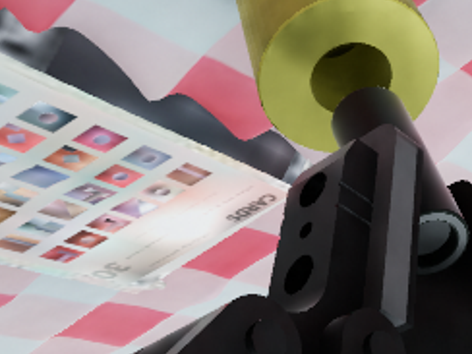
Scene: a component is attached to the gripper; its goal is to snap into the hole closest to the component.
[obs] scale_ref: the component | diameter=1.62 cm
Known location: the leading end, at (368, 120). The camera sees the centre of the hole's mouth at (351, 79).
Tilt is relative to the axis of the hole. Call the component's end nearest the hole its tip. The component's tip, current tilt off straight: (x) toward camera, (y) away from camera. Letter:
y
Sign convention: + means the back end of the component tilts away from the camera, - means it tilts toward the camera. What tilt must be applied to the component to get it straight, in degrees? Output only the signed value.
+5
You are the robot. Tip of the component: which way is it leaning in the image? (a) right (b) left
b
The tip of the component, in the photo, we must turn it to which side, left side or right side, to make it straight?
right
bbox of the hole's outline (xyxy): [310, 42, 392, 114]
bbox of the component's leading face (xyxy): [330, 85, 405, 153]
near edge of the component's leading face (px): (355, 89)
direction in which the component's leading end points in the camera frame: [-0.29, -0.53, 0.80]
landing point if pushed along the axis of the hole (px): (351, 77)
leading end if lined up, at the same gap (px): (369, 122)
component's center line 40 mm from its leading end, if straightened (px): (422, 249)
